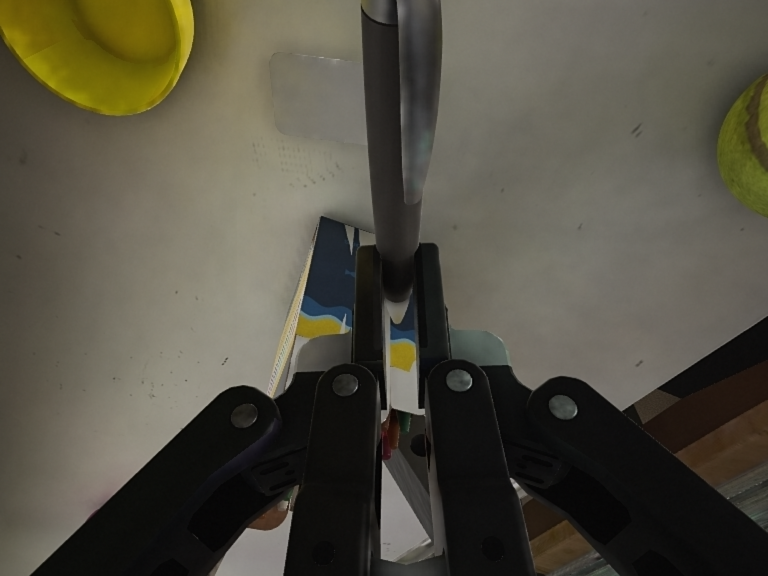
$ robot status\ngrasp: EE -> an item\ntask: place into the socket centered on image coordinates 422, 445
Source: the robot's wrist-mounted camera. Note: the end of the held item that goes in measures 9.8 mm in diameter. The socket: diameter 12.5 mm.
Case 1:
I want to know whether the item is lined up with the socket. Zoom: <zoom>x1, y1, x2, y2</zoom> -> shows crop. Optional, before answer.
<zoom>130, 140, 560, 570</zoom>
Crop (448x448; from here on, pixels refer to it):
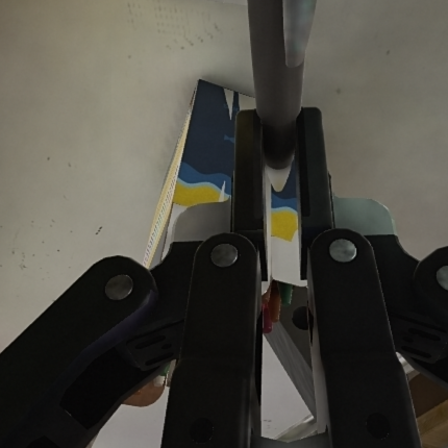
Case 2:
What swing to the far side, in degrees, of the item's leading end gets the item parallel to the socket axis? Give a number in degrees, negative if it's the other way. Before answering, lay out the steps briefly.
If it were straight, the item would be seen about 45° from end-on
It's seen about 22° from end-on
Its tail end leans 45 - 22 = 23° to the near side, so its leading end points to the far side
Answer: -23
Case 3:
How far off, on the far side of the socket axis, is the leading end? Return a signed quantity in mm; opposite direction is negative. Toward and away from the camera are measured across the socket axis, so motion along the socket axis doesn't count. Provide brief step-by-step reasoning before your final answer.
Leading end at [278, 187], socket at [304, 317]
Gap along the axis ≈ 97.1 mm
Pushed straight in, it lands at [278, 336]
Its miss has a component of 20.5 px to the near side
Scale that way ≈ 1.95 px/mm
Offset = 20.5 / 1.95 = 10.5 mm
Answer: -10.5
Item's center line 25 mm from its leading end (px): [277, 155]
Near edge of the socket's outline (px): [304, 330]
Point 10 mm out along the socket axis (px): [305, 306]
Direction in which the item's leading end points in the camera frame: [0.03, 0.43, 0.90]
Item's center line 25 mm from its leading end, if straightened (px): [278, 128]
